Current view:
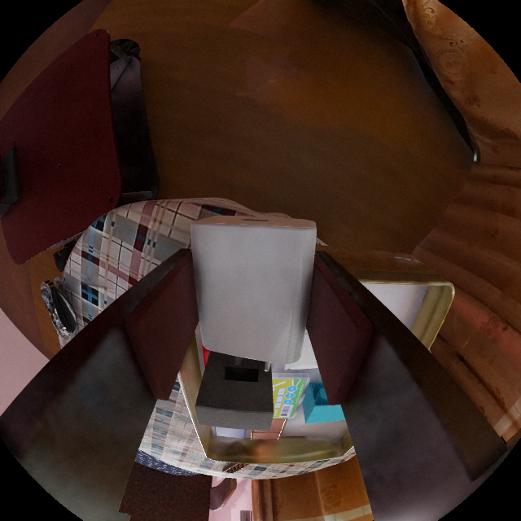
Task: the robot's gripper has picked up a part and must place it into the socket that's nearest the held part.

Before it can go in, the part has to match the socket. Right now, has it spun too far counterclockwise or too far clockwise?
clockwise
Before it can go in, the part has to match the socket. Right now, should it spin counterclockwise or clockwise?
counterclockwise
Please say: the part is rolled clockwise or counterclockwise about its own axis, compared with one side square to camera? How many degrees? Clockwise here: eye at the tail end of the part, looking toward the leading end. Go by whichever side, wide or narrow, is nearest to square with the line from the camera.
Clockwise, 16°
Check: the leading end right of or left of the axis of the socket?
Right
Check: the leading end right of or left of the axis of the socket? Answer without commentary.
Right
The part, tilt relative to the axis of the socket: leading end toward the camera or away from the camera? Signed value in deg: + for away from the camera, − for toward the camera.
-1
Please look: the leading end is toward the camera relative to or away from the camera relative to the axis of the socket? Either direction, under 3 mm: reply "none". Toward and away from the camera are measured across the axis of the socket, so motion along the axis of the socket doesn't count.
none
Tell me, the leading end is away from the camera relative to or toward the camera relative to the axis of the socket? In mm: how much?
Away, 2.2 mm
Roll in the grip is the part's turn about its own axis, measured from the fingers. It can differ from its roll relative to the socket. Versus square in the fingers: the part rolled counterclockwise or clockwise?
Clockwise
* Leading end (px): (253, 366)
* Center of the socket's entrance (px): (240, 374)
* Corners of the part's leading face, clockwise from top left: (239, 359), (270, 365), (267, 374), (235, 367)
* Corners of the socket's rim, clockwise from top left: (224, 366), (259, 368), (259, 382), (221, 379)
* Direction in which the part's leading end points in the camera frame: [-0.02, 0.95, 0.31]
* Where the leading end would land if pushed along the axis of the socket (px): (252, 371)
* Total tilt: 3°
